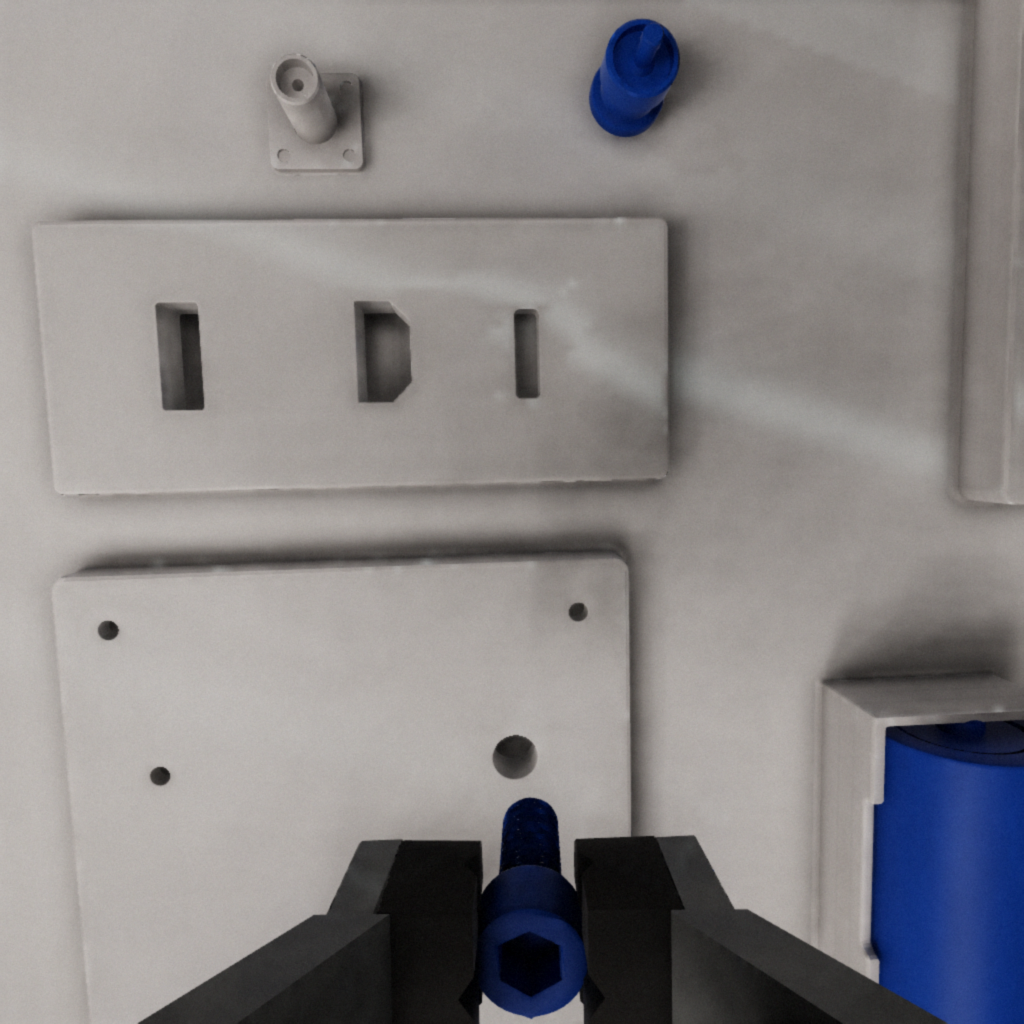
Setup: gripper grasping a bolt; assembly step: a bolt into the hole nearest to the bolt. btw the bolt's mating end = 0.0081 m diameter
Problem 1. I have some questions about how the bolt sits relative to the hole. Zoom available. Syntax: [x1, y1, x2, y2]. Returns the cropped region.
[480, 554, 950, 1024]
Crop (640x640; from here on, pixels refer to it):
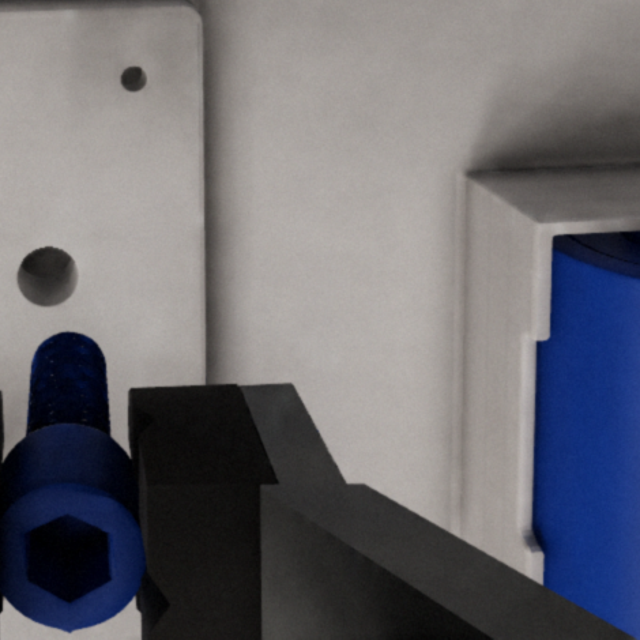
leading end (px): (68, 364)
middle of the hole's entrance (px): (48, 277)
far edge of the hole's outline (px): (52, 305)
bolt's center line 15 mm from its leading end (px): (68, 451)
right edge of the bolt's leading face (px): (105, 359)
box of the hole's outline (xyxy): [18, 247, 78, 306]
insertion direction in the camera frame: [-0.06, -0.09, 0.99]
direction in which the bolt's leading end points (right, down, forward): [0.03, -0.09, 1.00]
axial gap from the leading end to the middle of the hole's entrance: 35 mm
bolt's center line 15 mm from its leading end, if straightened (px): (82, 452)
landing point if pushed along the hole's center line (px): (48, 235)

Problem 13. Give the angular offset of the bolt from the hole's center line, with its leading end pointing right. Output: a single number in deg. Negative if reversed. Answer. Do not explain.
5

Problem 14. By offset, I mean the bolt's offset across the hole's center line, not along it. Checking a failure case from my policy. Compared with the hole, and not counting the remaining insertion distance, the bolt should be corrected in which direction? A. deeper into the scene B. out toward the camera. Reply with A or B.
A

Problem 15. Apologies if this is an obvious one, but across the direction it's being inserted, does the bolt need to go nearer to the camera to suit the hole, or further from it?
further

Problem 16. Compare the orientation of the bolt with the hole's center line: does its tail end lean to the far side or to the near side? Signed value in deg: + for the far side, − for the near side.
-1
